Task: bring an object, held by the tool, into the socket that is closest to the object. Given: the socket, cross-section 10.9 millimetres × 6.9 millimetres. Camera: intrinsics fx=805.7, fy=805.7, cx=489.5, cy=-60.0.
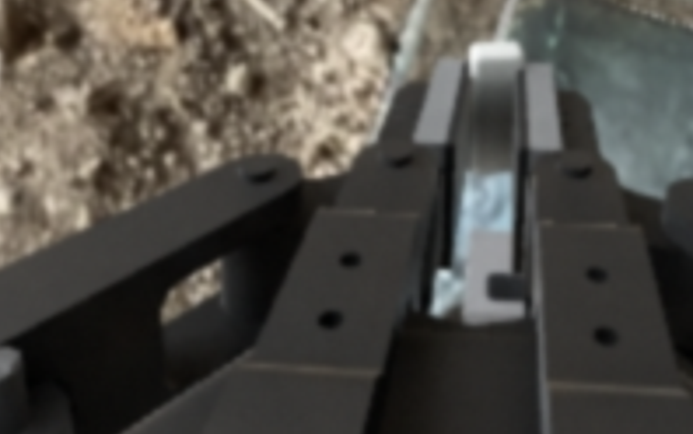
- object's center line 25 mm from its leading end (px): [496, 61]
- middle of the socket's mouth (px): [514, 287]
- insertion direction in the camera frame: [-0.04, 0.92, 0.39]
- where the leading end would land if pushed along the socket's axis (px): [487, 264]
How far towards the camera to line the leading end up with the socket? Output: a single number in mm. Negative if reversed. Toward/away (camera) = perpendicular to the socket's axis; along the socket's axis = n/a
+5.9
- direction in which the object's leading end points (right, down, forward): [-0.03, 0.92, 0.39]
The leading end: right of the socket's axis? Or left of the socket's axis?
left
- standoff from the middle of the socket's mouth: 25.7 mm
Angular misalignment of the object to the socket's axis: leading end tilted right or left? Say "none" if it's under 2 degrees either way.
none
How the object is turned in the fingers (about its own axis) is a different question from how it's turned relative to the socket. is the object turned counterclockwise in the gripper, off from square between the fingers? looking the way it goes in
yes
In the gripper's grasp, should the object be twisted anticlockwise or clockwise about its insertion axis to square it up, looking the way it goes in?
Clockwise
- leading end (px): [492, 167]
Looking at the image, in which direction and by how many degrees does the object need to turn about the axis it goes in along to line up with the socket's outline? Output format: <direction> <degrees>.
clockwise 12
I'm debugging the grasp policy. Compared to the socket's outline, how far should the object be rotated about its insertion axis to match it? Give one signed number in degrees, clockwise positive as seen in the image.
12°
